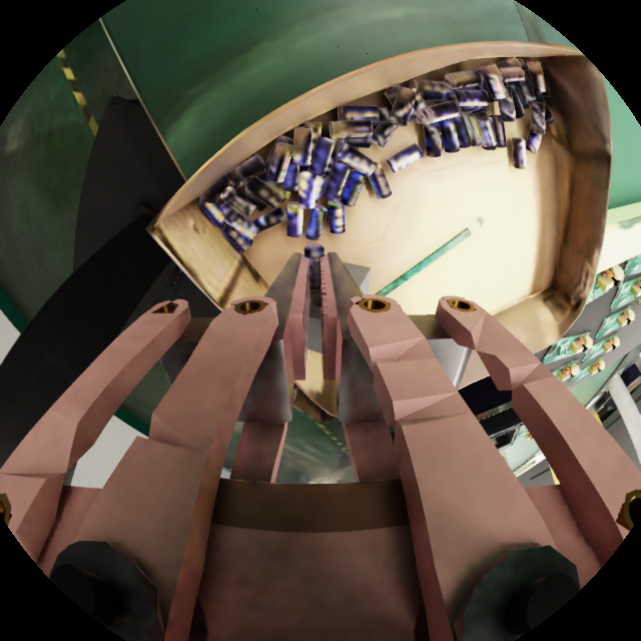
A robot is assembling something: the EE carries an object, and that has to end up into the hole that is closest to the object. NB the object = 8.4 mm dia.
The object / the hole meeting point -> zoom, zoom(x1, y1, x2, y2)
zoom(280, 220, 390, 330)
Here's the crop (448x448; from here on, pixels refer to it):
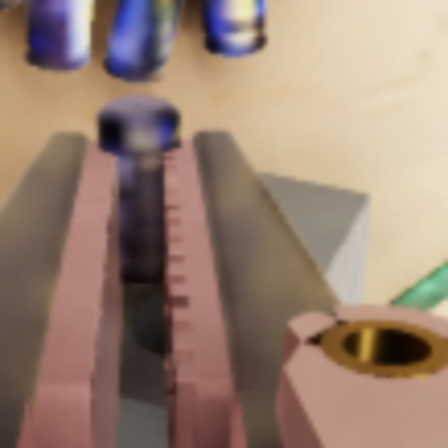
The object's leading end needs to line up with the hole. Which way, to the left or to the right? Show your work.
Leading end at [143, 271], hole at [183, 323]
Gap along the axis ≈ 7.1 mm
Pushed straight in, it lands at [147, 324]
Its miss has a component of 36.6 px to the left
Scale that way ≈ 9.14 px/mm
Offset = 36.6 / 9.14 = 4.0 mm
Answer: right
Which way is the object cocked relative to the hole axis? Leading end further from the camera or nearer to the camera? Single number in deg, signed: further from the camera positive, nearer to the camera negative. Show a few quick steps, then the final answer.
If it were straight, the object would be seen about 55° from end-on
It's seen about 64° from end-on
Its tail end leans 64 - 55 = 9° further from the camera, so its leading end points nearer to the camera
Answer: -9
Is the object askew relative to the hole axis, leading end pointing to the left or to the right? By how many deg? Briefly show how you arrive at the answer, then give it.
Leading end at [143, 271]
10 mm back along its center line: [140, 183]
If it were straight, that would be at [138, 190]
The difference has a component of 2.5 px to the right
At about 9.97 px/mm, that's 2.5 / 9.97 = 0.3 mm
Its tail end leans asin(0.3 / 10) = 2° that way, so its leading end points to the left
Answer: 2 deg left
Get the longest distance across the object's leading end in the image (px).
78
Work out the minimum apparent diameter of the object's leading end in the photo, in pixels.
35
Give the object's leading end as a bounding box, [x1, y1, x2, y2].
[104, 254, 182, 289]
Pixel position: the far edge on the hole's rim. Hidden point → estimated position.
[181, 290]
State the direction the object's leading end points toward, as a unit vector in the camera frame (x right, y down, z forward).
[0.02, 0.83, 0.56]
